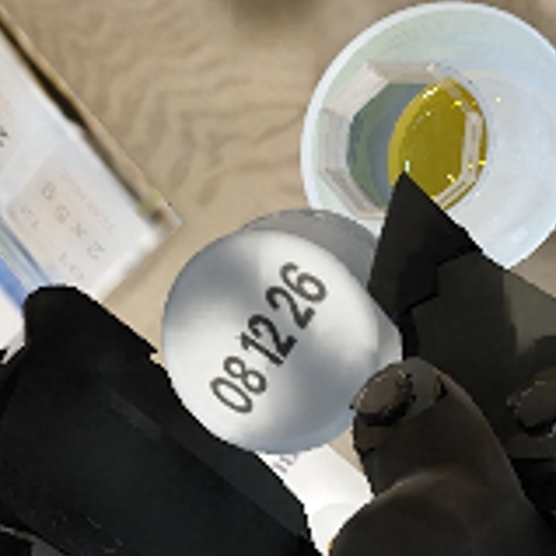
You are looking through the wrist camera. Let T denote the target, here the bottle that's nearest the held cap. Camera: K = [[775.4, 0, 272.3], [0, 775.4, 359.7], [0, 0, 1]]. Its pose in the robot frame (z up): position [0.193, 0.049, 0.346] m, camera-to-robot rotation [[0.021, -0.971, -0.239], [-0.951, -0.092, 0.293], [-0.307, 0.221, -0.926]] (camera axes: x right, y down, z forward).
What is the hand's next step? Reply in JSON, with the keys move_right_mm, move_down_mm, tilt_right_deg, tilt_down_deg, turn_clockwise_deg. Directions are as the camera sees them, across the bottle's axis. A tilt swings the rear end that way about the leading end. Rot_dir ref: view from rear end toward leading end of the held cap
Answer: {"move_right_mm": 9.4, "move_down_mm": -25.4, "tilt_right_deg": 2, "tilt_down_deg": -3, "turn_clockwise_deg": 0}

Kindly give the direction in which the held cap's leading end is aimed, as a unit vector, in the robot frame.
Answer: [0.05, -0.03, -1.00]

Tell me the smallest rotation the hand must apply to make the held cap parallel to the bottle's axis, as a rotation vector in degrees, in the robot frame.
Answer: [1, 3, 0]

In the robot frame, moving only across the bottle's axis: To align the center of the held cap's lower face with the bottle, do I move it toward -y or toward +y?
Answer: -y

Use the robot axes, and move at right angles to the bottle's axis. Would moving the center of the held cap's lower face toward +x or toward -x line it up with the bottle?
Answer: +x

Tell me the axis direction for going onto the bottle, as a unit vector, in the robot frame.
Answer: [0.00, 0.00, -1.00]
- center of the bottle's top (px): x=393, y=143
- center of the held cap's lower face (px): x=308, y=313
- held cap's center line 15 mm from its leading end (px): x=276, y=337
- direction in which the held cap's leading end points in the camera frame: [0.33, -0.27, 0.90]
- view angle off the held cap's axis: 21°

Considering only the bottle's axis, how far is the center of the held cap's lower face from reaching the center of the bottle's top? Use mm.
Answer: Unclear when looking along the axis: probably 13 to 27 mm. A look from the side would help.
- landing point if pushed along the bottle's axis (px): x=333, y=297
